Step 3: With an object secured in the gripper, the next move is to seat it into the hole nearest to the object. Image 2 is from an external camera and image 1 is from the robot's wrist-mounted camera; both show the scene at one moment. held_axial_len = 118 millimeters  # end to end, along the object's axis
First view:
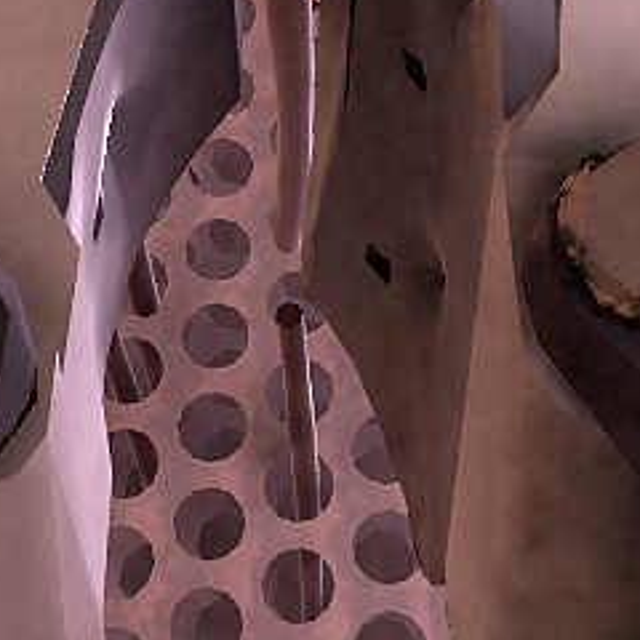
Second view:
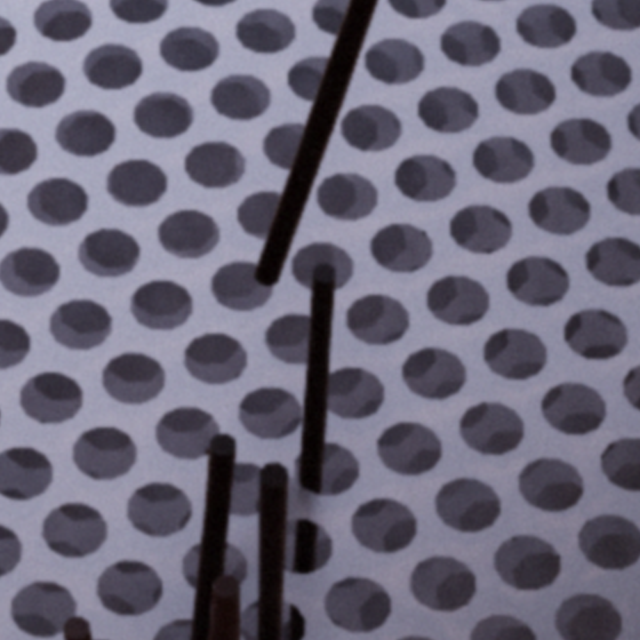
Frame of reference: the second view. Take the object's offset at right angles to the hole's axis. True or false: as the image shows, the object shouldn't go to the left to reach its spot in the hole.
False
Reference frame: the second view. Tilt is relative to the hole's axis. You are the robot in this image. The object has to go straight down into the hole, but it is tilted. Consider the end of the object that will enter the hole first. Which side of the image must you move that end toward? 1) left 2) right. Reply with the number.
2
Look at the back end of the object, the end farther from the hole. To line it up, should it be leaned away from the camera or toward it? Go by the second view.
Toward it
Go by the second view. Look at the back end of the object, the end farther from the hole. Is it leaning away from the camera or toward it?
Away
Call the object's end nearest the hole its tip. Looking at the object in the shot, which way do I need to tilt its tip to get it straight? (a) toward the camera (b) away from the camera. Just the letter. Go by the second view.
b
